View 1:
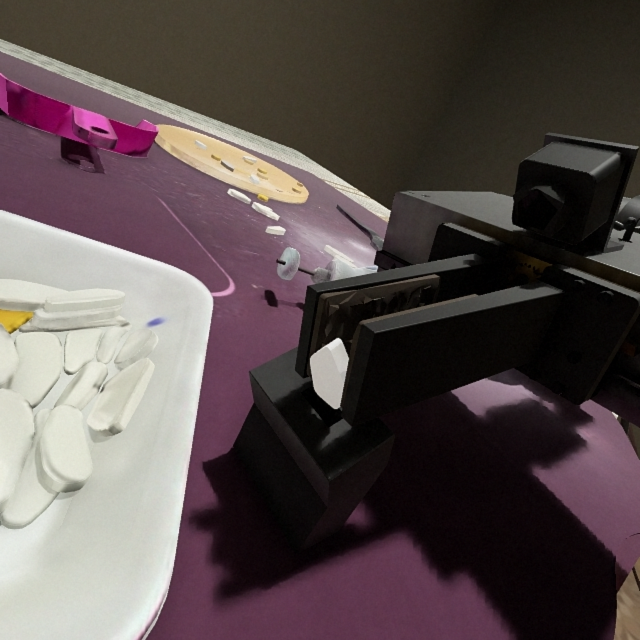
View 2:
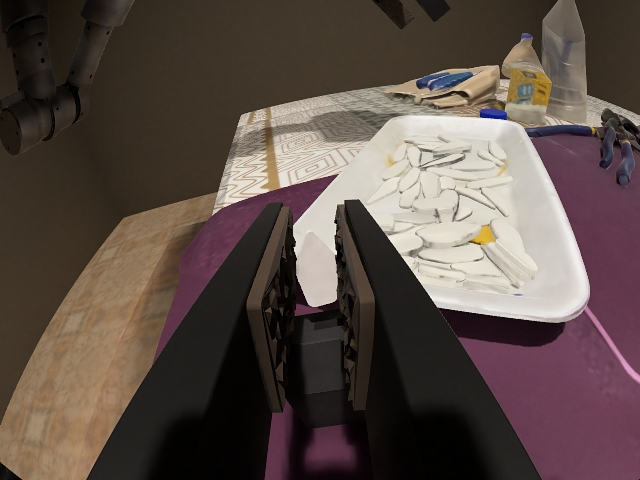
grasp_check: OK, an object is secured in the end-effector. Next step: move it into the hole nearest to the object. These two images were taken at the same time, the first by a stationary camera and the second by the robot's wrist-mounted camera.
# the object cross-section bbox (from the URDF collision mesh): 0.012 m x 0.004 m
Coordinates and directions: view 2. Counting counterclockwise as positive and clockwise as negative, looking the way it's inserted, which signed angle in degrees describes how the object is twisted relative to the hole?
9.9°
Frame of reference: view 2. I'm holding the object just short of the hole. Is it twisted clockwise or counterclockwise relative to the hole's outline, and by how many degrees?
Counterclockwise, 9.9 degrees.
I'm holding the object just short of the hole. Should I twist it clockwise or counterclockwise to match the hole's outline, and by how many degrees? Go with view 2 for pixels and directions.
Clockwise, 9.9 degrees.
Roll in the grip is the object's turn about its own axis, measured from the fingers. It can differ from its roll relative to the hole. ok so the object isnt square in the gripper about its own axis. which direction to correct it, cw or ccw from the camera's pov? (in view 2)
cw
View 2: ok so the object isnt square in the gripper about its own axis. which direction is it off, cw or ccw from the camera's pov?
ccw
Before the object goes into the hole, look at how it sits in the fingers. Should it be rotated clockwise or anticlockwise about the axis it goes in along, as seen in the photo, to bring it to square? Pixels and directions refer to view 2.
It should be rotated clockwise.
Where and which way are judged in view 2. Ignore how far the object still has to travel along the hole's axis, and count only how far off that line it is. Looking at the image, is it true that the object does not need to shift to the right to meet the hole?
No
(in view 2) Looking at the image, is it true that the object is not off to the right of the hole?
Yes
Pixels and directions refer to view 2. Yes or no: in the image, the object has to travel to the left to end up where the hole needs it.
No
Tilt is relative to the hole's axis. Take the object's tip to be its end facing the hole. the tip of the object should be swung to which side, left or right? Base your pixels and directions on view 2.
right
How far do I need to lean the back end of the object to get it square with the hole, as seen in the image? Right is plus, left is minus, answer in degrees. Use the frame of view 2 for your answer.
-1.6°
